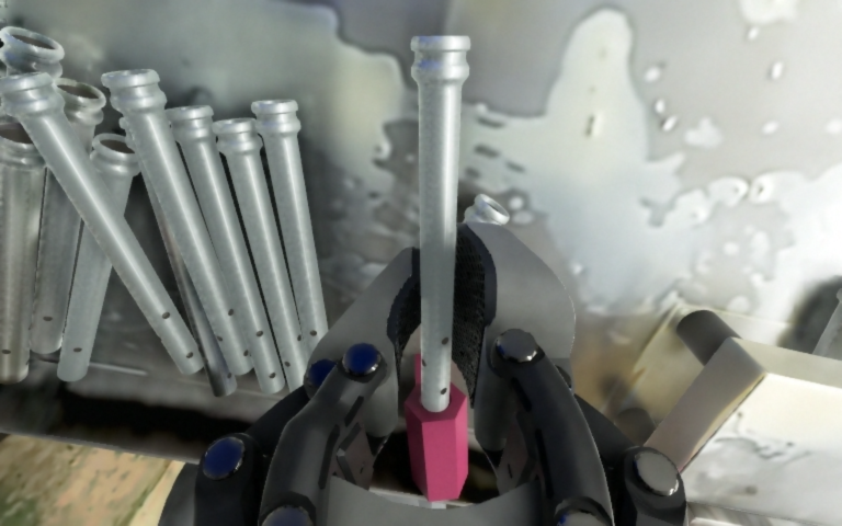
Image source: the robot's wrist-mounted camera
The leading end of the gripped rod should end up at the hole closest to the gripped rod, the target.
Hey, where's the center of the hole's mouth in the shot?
[435, 399]

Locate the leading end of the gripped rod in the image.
[435, 401]

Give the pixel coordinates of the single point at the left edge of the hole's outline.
[419, 400]

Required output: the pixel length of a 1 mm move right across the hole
2.5

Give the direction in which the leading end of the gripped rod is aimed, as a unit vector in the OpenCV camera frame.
[0.01, 0.87, 0.49]

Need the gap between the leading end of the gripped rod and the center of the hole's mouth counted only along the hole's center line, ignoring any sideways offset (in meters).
0.0007 m

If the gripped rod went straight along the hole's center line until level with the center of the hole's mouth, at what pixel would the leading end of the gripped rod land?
[435, 402]

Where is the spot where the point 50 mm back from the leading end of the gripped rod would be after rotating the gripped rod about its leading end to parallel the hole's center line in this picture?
[428, 295]

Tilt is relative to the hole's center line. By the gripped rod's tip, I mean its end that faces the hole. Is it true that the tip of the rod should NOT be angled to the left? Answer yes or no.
yes

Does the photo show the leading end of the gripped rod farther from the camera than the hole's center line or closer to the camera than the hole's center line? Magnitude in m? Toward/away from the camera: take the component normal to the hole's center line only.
Closer, 0.0019 m

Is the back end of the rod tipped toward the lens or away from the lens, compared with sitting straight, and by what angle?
Toward the lens, 2°

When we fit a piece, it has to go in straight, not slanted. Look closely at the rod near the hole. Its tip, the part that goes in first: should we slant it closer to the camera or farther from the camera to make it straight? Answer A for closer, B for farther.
A

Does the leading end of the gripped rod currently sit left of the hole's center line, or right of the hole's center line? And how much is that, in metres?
Left, 0.0001 m
